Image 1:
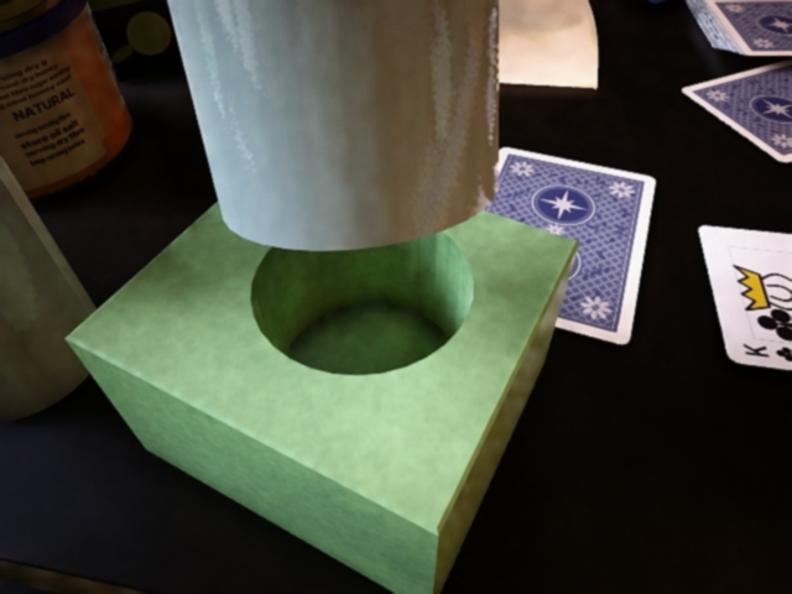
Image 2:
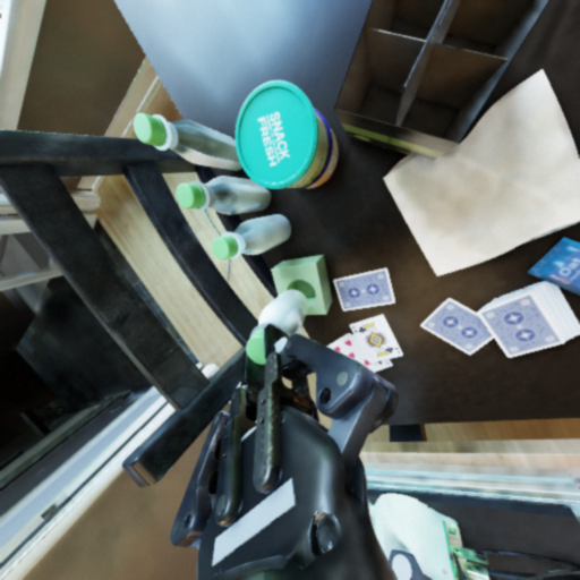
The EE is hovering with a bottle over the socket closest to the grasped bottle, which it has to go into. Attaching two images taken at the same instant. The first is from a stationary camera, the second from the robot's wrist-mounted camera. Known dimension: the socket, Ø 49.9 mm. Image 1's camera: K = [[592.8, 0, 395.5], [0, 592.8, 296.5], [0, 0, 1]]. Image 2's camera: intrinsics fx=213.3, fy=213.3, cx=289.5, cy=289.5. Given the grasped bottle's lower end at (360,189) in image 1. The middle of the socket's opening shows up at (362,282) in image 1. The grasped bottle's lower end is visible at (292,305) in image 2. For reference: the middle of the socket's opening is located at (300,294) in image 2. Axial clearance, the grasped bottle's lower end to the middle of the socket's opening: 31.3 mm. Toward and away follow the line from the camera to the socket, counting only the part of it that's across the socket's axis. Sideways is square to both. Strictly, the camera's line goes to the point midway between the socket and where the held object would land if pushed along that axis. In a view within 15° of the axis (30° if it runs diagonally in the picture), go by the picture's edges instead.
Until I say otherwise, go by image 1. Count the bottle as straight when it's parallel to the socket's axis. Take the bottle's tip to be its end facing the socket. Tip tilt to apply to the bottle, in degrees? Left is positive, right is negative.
+2°
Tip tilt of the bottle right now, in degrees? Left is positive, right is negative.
-2°
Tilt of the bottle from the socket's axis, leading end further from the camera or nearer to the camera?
nearer
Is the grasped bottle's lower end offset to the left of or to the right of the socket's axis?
right
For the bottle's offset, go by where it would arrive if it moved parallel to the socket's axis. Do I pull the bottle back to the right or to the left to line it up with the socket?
left
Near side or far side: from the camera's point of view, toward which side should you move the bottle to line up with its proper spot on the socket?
Far side
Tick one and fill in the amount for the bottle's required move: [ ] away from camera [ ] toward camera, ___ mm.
Away from camera, 6.3 mm
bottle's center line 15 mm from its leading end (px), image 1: (350,104)
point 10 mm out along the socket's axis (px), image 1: (359,250)
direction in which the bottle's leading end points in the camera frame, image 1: [0.09, 0.86, 0.51]
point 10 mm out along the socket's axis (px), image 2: (298,296)
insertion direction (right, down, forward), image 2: [0.36, -0.38, 0.85]
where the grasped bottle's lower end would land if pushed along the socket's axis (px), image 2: (298,296)
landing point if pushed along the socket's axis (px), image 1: (369,302)
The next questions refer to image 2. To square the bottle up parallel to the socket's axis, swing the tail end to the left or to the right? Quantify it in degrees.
1° left
